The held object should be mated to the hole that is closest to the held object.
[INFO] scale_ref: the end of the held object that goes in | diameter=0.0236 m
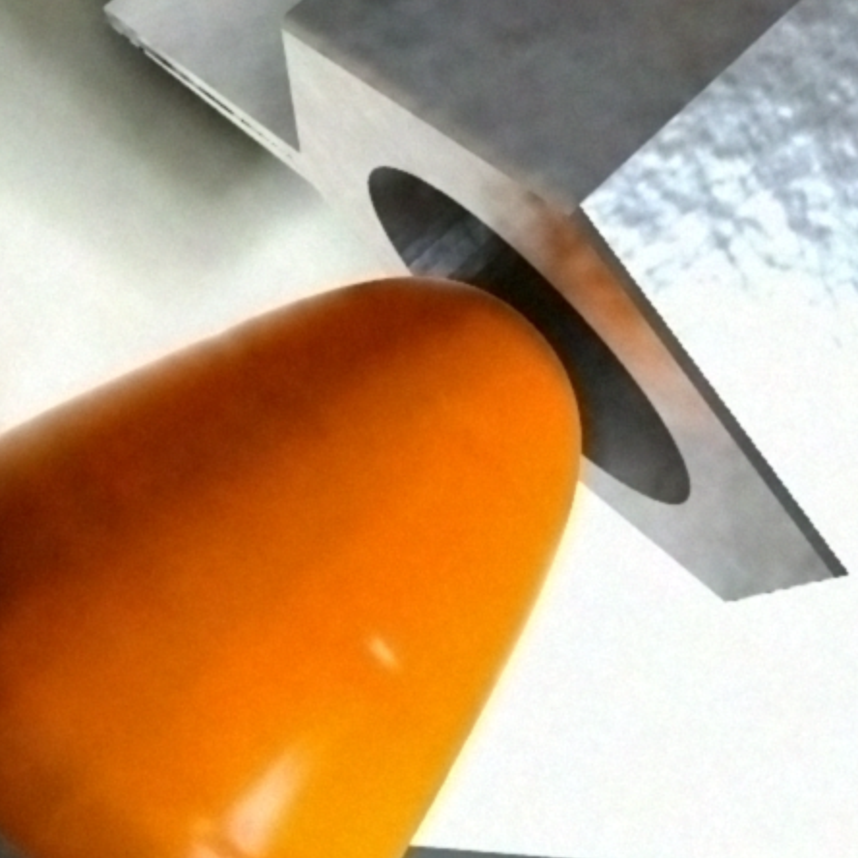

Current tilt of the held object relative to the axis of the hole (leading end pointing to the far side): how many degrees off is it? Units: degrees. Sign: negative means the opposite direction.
-1
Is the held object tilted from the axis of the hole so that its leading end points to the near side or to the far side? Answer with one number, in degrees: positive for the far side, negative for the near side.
-1
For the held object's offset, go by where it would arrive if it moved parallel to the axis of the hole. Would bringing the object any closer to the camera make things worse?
Yes
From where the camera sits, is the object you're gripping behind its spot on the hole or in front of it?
In front
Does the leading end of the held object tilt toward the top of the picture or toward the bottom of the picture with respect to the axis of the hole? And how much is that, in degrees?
0°
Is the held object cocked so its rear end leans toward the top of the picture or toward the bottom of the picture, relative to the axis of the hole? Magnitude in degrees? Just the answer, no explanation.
0°
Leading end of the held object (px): [533, 331]
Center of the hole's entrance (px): [520, 337]
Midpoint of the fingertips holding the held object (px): [26, 722]
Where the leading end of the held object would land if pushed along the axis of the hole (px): [545, 320]
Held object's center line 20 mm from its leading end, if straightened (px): [282, 567]
